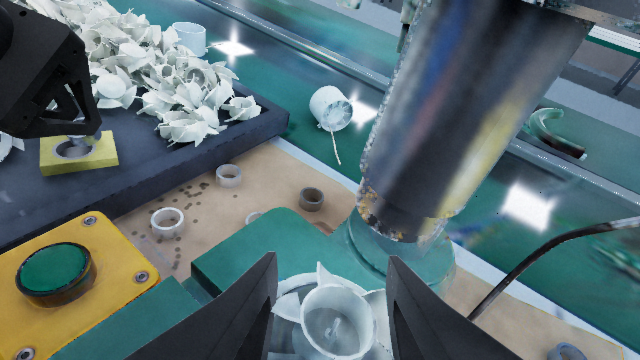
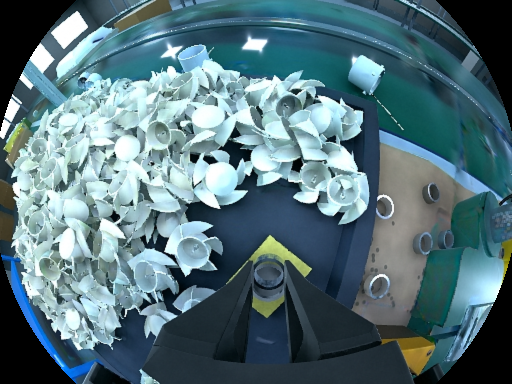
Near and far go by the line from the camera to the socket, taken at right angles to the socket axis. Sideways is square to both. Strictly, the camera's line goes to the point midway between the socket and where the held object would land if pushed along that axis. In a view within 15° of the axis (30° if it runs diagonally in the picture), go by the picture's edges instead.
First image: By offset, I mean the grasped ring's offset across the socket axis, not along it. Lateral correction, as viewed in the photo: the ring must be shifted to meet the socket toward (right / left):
Left

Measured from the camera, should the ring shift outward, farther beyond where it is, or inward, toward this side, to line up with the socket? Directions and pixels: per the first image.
Inward

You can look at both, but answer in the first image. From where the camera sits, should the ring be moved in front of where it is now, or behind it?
in front

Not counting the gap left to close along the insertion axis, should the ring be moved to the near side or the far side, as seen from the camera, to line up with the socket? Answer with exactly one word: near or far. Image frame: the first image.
near

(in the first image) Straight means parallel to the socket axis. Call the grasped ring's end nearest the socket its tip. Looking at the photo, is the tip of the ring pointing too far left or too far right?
It's pointing too far right.

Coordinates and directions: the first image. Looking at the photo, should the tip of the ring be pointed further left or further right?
It should be pointed further left.

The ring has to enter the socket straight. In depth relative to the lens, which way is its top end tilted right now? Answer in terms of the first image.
Toward the lens

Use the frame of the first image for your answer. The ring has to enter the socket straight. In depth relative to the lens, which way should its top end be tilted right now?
Away from the lens
